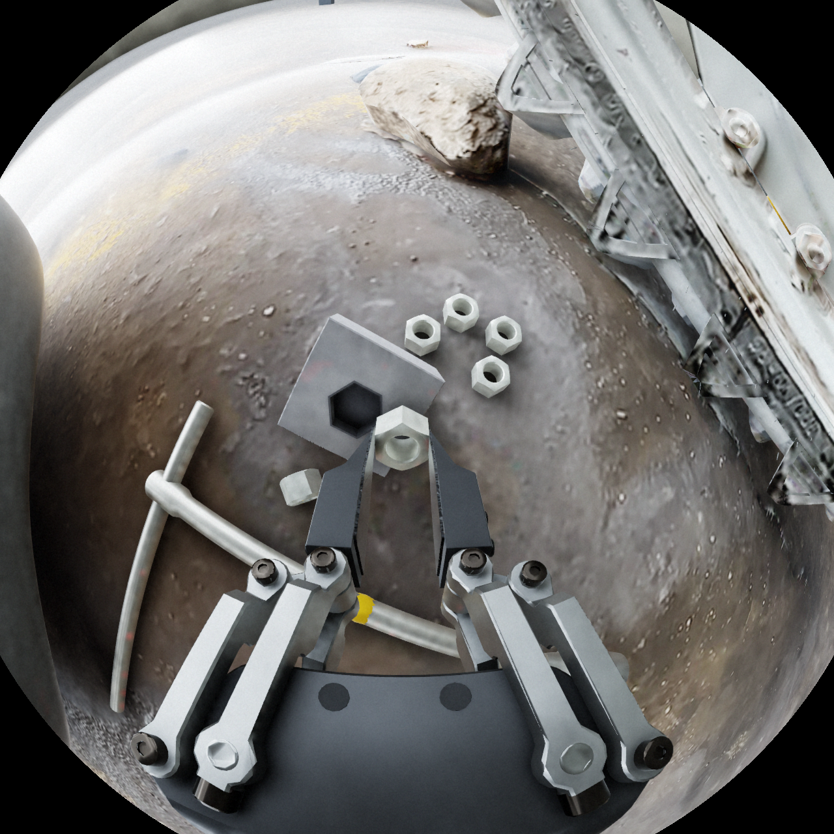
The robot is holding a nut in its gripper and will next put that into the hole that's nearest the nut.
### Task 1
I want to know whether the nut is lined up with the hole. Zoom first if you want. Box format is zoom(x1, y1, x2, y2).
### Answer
zoom(280, 320, 510, 550)
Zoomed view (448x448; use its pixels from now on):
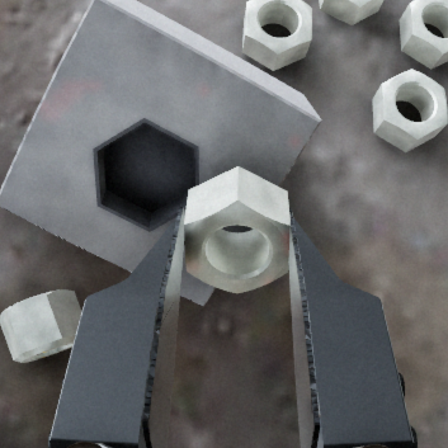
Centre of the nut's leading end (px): [237, 209]
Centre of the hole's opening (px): [146, 176]
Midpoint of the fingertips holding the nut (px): [235, 216]
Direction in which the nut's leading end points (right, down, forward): [-0.03, -0.55, 0.83]
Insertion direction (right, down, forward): [-0.10, -0.36, 0.93]
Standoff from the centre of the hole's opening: 5.7 mm
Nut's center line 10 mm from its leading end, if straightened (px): [240, 229]
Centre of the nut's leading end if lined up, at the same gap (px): [144, 186]
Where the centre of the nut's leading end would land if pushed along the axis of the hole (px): [236, 199]
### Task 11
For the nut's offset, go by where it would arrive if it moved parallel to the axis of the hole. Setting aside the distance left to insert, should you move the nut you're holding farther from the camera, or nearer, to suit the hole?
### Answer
Nearer
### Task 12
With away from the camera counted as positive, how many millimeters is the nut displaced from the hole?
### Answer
4.6 mm
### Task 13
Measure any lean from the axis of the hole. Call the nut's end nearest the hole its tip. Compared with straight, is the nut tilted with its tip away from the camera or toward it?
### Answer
It's tilted with its tip toward the camera.
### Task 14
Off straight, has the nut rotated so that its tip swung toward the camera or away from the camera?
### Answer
Toward the camera
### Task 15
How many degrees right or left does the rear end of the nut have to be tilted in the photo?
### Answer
3° right.
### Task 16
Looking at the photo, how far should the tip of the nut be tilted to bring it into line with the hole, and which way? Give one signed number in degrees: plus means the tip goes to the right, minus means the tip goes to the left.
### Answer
-3°
